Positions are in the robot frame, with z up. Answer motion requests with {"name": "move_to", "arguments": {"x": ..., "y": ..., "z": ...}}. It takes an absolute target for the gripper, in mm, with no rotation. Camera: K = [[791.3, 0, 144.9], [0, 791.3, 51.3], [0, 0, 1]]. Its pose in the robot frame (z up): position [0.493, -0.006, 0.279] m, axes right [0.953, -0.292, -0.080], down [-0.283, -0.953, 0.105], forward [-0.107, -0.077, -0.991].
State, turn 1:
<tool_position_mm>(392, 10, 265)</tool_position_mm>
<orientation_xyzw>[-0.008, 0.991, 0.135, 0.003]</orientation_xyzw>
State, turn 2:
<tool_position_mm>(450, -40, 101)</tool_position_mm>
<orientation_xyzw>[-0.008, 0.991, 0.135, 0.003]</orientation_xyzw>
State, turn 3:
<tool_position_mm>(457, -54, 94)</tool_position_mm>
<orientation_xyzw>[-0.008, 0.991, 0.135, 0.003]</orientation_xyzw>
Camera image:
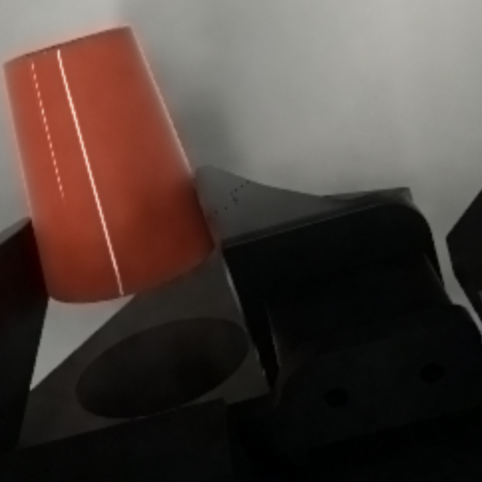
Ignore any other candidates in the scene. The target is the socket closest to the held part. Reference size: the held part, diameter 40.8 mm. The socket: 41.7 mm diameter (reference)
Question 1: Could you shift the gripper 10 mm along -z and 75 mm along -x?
{"name": "move_to", "arguments": {"x": 382, "y": -54, "z": 84}}
